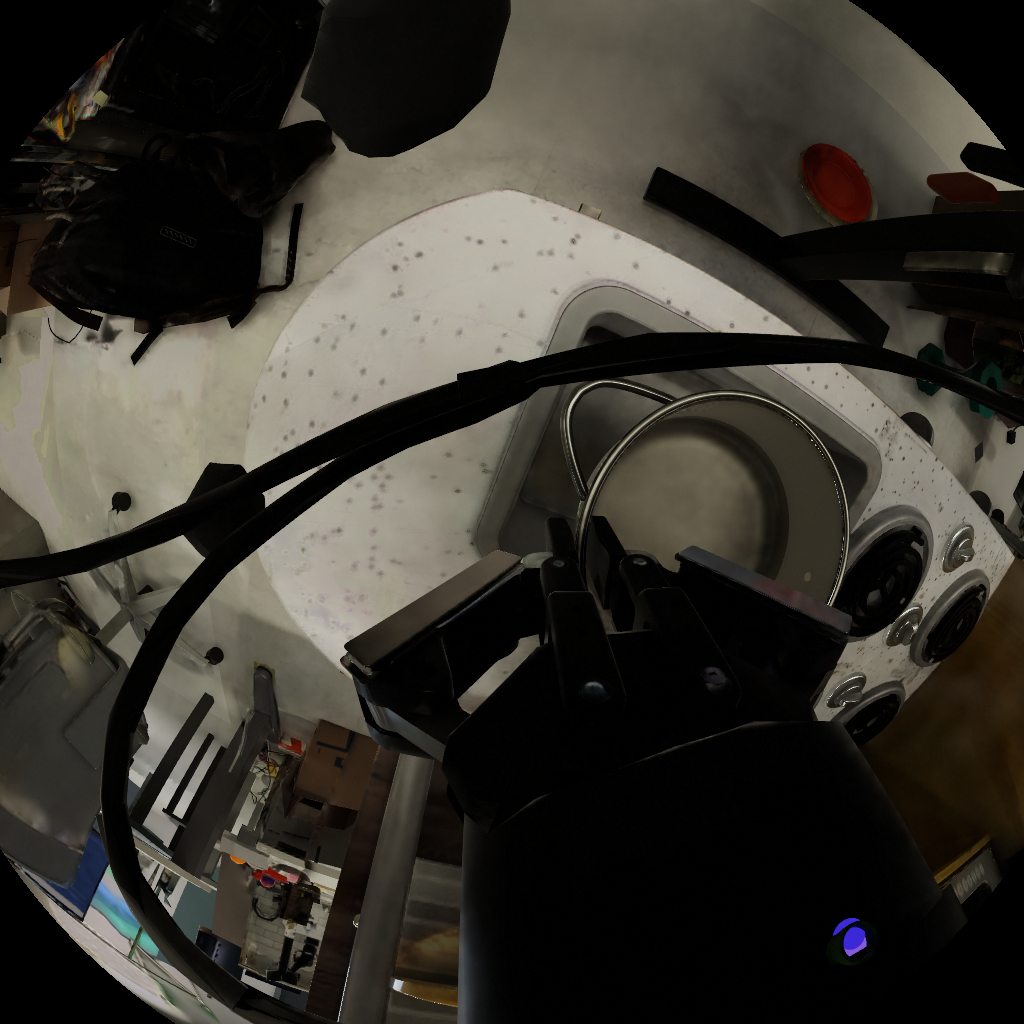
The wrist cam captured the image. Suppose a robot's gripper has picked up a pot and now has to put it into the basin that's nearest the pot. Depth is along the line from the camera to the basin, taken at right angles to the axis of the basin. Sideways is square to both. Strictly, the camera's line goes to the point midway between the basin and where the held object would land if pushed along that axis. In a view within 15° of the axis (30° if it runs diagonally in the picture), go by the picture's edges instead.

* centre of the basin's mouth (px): x=707, y=509
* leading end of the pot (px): x=682, y=529
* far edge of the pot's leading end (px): x=731, y=596
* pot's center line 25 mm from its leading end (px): x=699, y=538
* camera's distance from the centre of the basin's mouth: 27.0 cm
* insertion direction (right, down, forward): [0.06, -0.45, 0.89]
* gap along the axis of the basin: 34.4 mm
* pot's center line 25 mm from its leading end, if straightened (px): x=696, y=555
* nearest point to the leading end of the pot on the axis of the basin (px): x=727, y=536
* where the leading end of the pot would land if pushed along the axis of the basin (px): x=665, y=501
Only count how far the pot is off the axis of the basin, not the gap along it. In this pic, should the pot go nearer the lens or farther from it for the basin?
Farther
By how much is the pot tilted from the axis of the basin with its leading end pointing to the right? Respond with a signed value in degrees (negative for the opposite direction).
-12
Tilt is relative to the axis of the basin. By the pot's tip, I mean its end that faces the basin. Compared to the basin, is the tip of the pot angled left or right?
Left.
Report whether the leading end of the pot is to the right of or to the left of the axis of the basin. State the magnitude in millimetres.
18.7 mm left
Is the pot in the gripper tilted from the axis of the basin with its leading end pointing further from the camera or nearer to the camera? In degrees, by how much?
15° further
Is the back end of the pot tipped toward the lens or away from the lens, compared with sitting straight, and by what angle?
Toward the lens, 15°
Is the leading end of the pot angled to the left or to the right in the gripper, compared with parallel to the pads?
right
